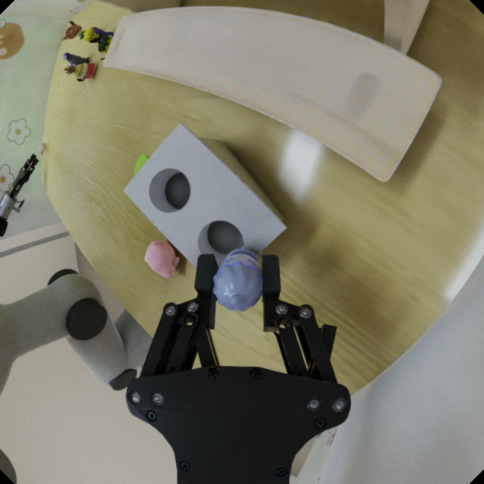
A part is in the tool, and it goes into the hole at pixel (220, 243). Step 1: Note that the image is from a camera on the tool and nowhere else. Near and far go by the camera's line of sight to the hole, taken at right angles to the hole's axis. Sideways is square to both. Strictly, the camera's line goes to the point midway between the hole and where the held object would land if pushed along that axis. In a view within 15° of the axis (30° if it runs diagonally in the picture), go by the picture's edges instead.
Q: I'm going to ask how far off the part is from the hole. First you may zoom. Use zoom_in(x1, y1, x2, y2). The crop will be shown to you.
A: zoom_in(170, 190, 300, 320)
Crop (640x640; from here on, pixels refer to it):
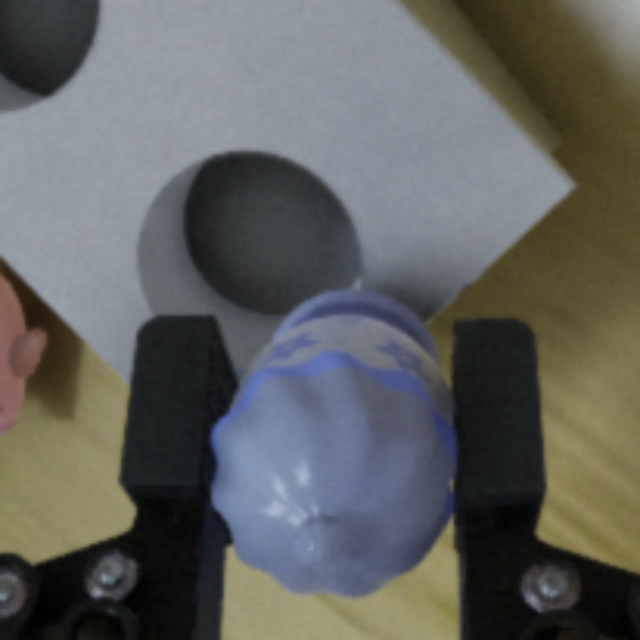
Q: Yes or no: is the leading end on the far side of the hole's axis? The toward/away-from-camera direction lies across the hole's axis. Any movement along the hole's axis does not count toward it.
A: yes
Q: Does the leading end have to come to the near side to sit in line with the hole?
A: yes
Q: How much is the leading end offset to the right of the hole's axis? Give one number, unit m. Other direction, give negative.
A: 0.0164
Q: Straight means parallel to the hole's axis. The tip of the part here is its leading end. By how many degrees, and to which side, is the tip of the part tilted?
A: 2.0° to the left
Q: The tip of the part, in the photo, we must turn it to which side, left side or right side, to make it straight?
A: right
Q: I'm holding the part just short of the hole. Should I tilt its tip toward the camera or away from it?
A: Away from the camera.
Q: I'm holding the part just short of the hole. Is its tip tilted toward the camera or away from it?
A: Toward the camera.
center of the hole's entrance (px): (247, 263)
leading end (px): (353, 369)
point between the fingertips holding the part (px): (339, 383)
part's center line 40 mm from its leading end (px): (321, 542)
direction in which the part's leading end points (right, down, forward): [0.07, -0.27, 0.96]
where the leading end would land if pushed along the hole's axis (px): (355, 362)
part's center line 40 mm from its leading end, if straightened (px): (317, 514)
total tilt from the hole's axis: 3.8°
